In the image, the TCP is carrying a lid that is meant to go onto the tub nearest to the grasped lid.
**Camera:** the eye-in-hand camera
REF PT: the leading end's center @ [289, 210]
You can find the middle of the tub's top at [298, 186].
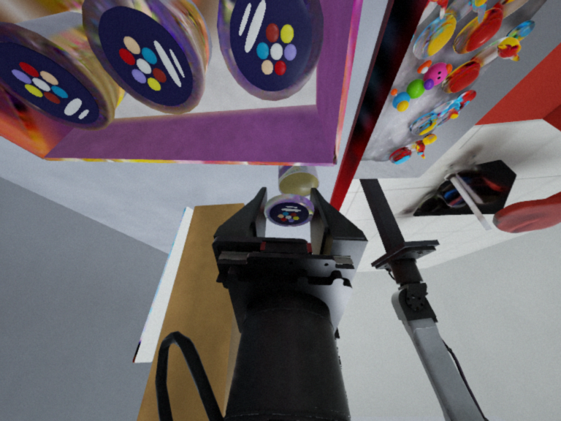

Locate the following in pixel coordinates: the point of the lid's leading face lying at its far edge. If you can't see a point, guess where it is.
[290, 223]
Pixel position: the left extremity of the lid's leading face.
[264, 211]
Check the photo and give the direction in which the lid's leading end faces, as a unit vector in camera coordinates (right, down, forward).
[0.05, -0.81, 0.58]
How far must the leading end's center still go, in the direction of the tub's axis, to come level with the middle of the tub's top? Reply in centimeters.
2.88 cm
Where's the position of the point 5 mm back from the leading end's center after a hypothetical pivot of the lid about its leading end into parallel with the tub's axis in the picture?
[289, 214]
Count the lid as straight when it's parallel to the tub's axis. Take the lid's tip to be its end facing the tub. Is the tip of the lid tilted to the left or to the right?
The tip is tilted to the right.
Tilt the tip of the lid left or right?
Left
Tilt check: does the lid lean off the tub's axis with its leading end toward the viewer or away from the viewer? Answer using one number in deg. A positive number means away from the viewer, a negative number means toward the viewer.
+5
